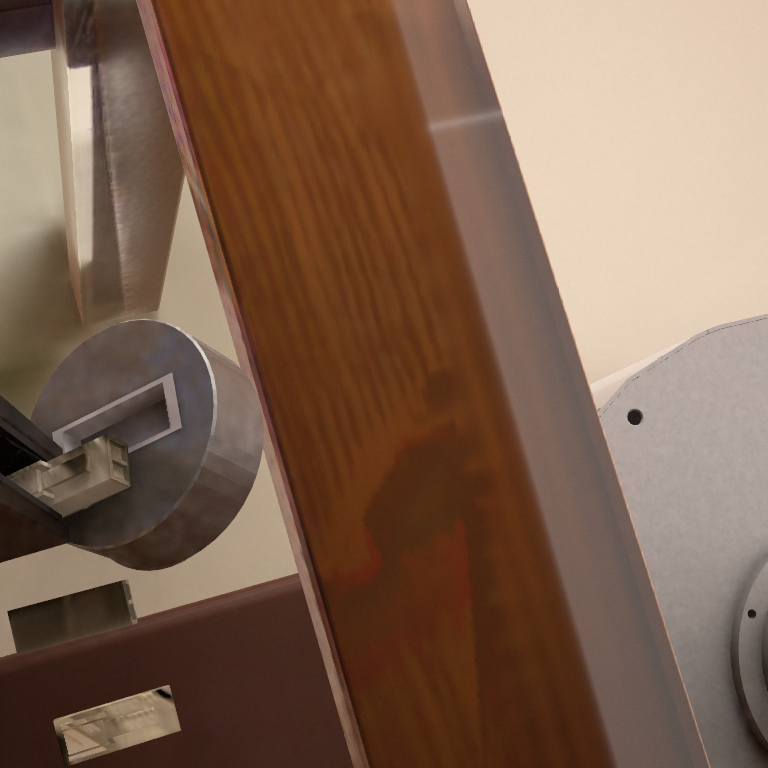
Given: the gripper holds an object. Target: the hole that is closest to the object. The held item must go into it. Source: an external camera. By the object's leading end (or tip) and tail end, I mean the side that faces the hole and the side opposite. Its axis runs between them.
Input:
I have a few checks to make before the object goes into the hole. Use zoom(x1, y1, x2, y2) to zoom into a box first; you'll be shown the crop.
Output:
zoom(0, 280, 370, 650)
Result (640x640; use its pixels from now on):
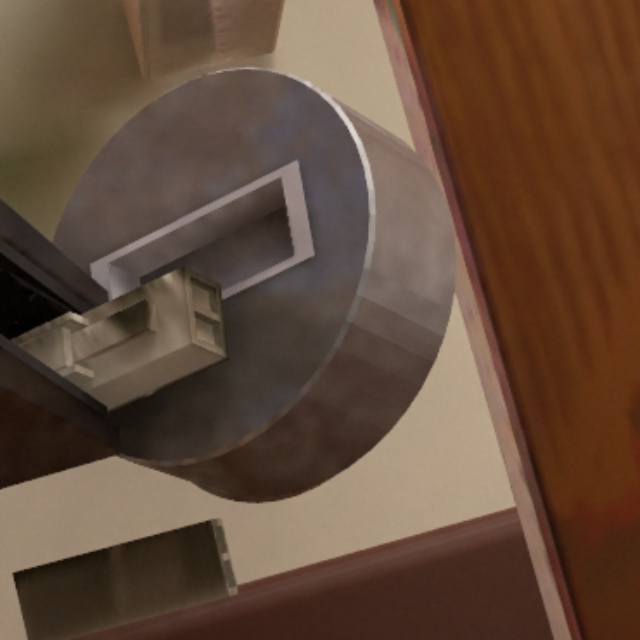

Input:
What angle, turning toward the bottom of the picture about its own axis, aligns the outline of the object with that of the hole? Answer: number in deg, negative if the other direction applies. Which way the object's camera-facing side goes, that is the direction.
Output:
-1

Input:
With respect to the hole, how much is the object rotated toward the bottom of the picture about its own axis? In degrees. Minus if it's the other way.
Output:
1

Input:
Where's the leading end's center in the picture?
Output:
(139, 360)

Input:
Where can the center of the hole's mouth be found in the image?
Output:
(198, 259)

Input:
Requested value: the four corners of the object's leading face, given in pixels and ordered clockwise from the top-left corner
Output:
(52, 361), (220, 283), (229, 359), (58, 435)

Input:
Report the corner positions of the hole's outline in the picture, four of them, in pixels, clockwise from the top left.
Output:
(107, 263), (281, 176), (294, 255), (117, 342)

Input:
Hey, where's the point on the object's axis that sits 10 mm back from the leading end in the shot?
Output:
(86, 338)

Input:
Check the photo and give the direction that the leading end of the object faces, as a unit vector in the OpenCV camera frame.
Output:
[0.46, 0.34, 0.82]

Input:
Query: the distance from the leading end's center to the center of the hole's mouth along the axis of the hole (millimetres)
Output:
2.3

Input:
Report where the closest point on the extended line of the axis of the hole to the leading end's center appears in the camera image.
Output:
(187, 254)

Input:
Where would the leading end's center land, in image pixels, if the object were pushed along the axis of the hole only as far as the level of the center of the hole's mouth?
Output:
(150, 364)
